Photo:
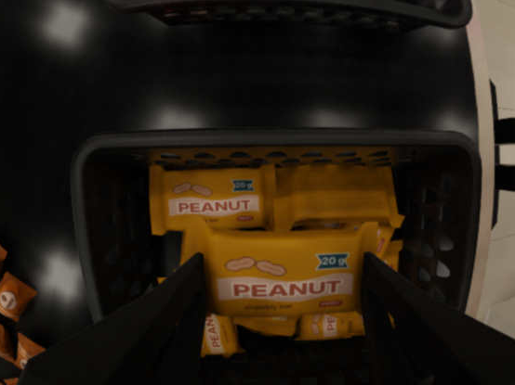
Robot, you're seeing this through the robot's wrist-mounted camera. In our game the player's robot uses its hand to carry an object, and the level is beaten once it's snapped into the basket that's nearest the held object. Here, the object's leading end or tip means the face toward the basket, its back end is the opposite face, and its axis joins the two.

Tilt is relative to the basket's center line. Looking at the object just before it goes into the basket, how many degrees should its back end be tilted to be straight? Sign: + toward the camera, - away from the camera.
+3°

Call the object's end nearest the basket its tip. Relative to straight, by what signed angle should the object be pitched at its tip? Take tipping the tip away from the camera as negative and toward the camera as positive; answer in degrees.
-3°

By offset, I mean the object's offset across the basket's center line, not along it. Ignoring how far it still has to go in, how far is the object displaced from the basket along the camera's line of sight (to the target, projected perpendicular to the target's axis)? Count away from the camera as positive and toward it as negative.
-22.1 mm

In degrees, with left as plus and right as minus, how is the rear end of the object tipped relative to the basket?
+2°

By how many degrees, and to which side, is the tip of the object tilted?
2° to the right

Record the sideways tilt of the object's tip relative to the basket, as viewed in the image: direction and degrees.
Right, 2°
